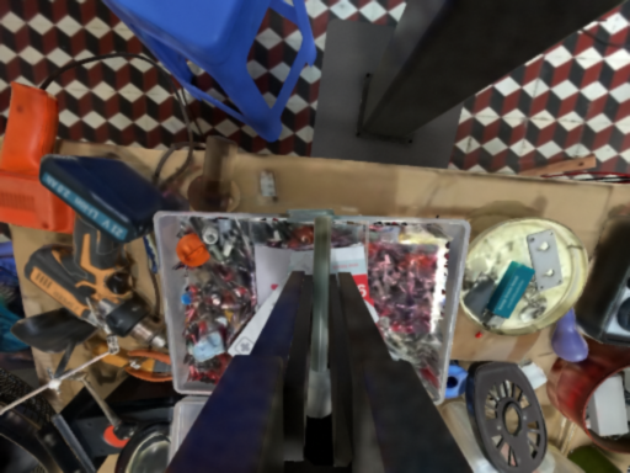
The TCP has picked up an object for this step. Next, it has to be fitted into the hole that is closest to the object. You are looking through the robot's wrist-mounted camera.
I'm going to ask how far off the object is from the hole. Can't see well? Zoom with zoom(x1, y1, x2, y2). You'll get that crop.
zoom(170, 213, 430, 473)
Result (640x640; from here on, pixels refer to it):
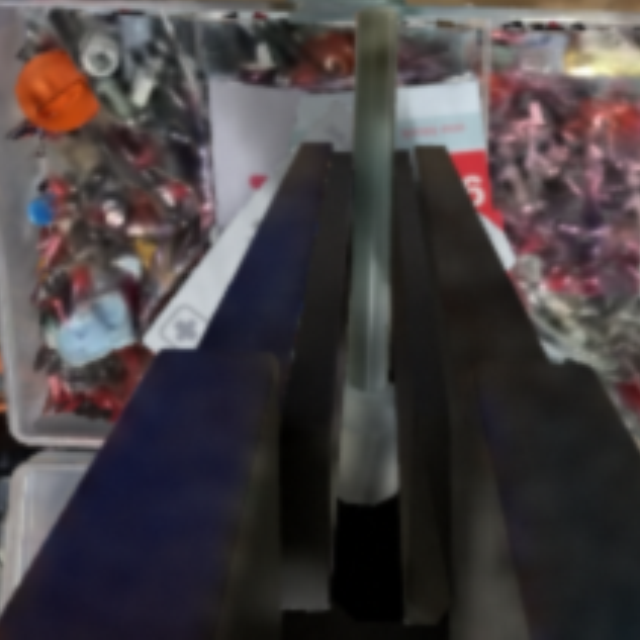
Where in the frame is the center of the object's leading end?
(360, 480)
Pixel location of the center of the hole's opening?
(375, 556)
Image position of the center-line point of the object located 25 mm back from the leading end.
(371, 284)
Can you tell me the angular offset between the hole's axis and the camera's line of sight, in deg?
37.6
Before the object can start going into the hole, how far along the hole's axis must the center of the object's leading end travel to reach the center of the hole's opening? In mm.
6 mm
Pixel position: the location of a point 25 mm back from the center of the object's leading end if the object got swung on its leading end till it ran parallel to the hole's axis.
(371, 300)
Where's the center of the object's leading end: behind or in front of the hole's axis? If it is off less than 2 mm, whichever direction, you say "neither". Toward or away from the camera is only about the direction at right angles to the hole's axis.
Behind
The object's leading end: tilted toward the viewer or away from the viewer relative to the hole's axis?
Toward
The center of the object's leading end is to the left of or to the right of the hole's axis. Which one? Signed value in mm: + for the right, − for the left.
-2
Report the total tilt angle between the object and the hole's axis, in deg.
8.2
